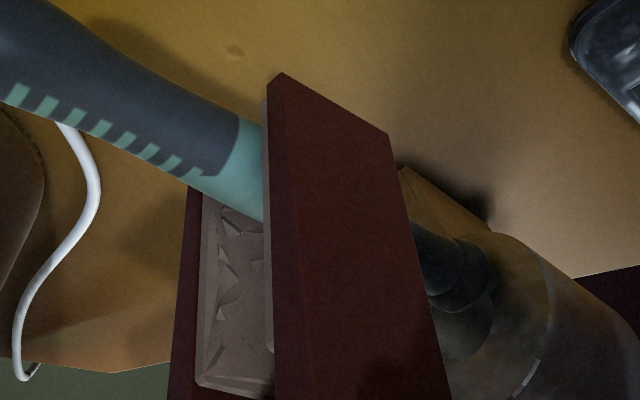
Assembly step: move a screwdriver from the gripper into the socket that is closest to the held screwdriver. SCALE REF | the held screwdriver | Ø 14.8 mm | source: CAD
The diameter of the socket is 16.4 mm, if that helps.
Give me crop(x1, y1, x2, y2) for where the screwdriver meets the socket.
crop(300, 120, 580, 400)
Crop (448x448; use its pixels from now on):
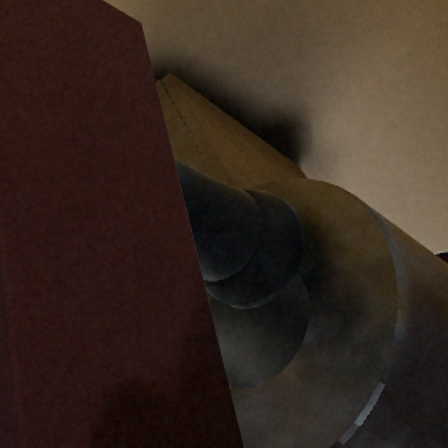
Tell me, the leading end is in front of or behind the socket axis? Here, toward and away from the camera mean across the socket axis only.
behind
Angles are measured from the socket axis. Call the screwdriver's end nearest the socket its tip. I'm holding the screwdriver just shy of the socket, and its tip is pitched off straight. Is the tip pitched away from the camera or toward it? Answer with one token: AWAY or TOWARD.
AWAY
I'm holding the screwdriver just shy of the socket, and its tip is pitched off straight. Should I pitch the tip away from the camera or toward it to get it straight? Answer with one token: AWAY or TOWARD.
TOWARD
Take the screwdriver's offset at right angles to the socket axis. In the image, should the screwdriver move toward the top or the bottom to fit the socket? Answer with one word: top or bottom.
bottom
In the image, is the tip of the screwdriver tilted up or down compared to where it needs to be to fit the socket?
up
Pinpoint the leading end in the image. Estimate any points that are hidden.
x=263, y=256
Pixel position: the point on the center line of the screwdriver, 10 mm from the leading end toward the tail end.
x=212, y=229
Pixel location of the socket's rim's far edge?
x=211, y=295
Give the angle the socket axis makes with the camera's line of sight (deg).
43 degrees
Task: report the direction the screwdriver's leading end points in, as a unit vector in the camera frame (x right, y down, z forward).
[0.74, 0.39, 0.55]
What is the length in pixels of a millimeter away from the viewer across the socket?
6.2
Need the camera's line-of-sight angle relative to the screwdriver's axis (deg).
41 degrees
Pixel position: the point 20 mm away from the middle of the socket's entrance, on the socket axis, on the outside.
x=140, y=258
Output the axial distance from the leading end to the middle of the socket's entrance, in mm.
0 mm
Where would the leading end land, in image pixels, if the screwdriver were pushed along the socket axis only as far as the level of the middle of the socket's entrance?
x=263, y=256
